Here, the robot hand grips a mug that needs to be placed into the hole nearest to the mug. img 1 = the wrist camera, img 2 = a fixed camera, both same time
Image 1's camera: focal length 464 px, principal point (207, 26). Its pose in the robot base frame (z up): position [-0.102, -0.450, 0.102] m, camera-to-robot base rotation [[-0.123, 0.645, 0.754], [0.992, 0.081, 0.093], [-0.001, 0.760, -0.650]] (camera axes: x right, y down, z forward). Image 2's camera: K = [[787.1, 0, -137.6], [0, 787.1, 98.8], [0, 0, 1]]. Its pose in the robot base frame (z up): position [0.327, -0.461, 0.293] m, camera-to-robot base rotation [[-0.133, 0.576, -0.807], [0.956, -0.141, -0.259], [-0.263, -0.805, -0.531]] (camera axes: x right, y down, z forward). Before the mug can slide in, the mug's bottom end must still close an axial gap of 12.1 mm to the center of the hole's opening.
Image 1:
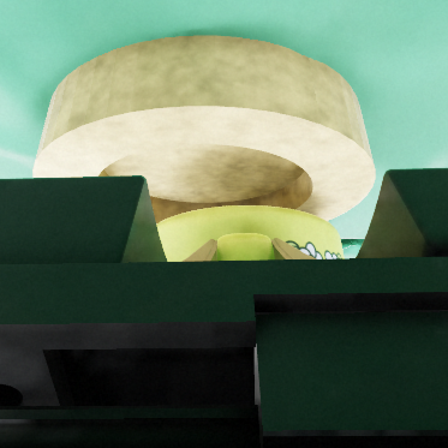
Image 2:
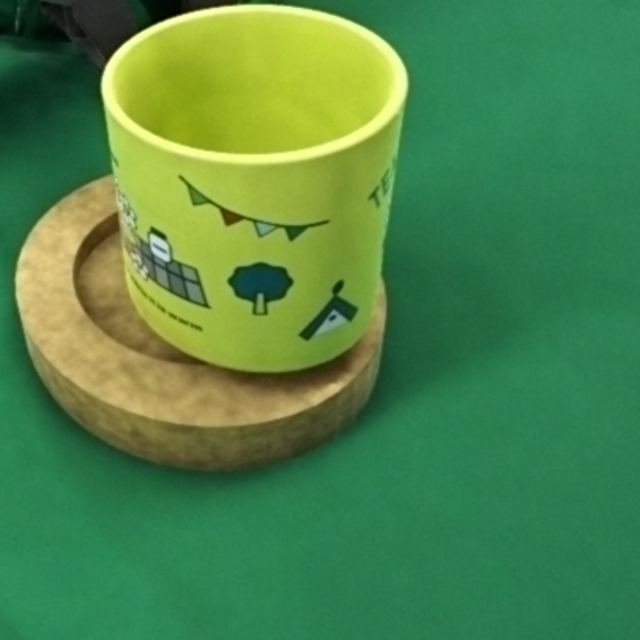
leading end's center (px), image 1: (240, 238)
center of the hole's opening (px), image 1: (204, 193)
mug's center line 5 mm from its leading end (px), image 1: (241, 250)
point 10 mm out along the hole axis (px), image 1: (204, 217)
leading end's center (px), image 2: (243, 281)
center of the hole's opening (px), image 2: (184, 272)
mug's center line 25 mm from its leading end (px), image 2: (243, 234)
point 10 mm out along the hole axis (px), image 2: (183, 255)
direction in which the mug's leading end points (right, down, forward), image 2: [0.26, 0.81, 0.53]
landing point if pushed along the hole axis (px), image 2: (243, 303)
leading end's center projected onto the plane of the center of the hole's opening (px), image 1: (239, 210)
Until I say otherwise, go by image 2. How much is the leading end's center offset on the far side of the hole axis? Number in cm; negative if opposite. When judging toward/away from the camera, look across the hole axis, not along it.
-1.45
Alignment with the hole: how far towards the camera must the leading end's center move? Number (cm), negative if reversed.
-1.45
